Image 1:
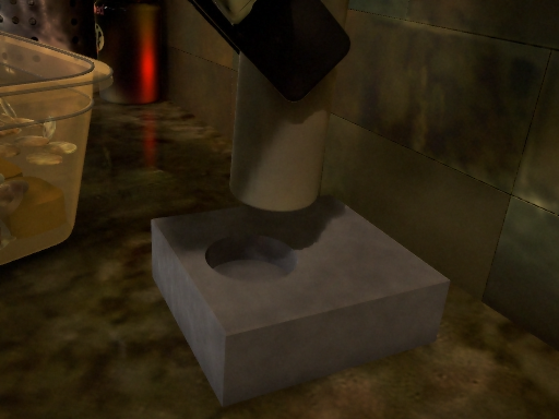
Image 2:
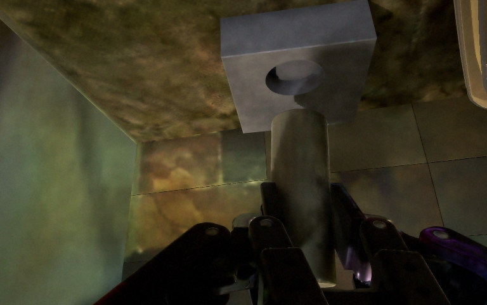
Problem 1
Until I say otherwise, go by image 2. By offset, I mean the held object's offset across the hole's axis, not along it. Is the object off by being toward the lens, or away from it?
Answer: Away from the lens, 5.9 mm.
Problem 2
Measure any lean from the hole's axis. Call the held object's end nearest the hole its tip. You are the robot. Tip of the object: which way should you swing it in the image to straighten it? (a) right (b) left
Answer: b
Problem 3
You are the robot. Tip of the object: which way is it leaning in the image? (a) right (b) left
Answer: a
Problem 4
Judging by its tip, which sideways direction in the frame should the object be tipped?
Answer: Left
